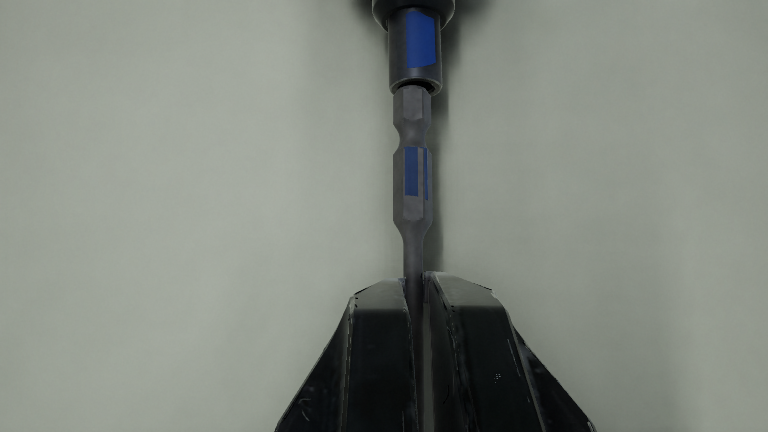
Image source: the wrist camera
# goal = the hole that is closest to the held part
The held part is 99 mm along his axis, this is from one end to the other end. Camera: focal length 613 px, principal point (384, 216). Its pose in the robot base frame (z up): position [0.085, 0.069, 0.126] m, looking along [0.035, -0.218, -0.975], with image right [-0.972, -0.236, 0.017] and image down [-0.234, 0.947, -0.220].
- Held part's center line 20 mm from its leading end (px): (412, 193)
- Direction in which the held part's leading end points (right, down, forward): [0.00, -0.97, 0.25]
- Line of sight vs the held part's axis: 64°
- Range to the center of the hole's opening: 12.2 cm
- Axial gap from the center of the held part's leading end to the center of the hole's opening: 1.7 mm
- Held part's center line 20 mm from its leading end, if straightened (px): (414, 193)
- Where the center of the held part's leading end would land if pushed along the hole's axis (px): (411, 82)

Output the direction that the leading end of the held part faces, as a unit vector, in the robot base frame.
[0.23, -0.97, -0.03]

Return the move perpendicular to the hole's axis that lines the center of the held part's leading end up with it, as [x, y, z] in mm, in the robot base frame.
[-1.0, -0.2, -3.0]

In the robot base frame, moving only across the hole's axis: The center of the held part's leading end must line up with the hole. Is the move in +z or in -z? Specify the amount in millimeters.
-z, 3.0 mm

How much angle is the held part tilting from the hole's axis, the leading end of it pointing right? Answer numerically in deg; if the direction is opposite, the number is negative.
+1

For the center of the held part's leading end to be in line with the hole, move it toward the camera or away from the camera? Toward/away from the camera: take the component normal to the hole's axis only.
Away
